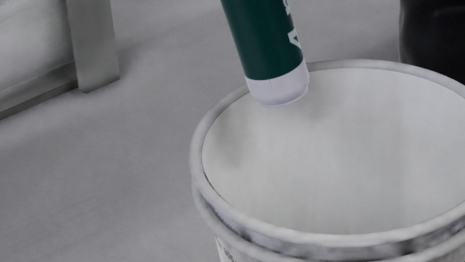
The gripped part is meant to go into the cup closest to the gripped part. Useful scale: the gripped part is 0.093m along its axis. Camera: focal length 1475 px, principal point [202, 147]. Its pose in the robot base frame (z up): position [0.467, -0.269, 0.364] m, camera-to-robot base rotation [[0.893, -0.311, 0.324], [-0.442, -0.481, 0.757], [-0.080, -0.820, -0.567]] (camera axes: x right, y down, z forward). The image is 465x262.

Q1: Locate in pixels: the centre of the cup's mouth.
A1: [345, 141]
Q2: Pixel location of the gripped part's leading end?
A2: [283, 94]
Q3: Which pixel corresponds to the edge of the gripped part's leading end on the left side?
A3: [256, 101]
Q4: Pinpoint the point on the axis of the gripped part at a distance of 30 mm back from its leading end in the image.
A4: [254, 3]
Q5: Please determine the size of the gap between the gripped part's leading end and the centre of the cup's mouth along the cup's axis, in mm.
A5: 6.0 mm
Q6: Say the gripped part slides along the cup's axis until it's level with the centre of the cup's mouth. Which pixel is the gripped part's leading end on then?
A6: [284, 112]
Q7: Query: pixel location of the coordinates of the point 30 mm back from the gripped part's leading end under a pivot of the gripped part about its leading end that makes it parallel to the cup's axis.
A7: [277, 4]
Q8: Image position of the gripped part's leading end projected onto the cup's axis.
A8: [344, 124]
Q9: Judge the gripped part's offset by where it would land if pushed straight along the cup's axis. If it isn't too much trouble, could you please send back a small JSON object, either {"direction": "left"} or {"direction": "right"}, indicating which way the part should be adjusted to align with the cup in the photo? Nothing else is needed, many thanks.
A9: {"direction": "right"}
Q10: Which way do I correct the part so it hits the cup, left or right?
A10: right
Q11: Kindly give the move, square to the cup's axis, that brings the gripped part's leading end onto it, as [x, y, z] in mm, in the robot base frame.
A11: [7.1, -22.9, 0.0]
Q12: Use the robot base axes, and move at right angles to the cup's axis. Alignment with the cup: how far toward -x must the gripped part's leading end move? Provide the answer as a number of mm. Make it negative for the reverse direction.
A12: -7.1
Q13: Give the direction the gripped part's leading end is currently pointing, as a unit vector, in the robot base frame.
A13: [0.15, -0.18, -0.97]
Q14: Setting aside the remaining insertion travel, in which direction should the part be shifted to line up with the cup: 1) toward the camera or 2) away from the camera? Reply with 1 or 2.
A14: 1
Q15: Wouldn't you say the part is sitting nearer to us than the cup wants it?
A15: No
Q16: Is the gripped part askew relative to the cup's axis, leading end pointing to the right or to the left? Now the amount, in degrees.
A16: Right, 13°
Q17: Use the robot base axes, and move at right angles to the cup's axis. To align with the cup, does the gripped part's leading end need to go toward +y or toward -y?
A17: -y
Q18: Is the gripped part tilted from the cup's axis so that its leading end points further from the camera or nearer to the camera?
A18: Nearer
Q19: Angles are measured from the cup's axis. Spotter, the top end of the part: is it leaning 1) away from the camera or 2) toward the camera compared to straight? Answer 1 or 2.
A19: 1
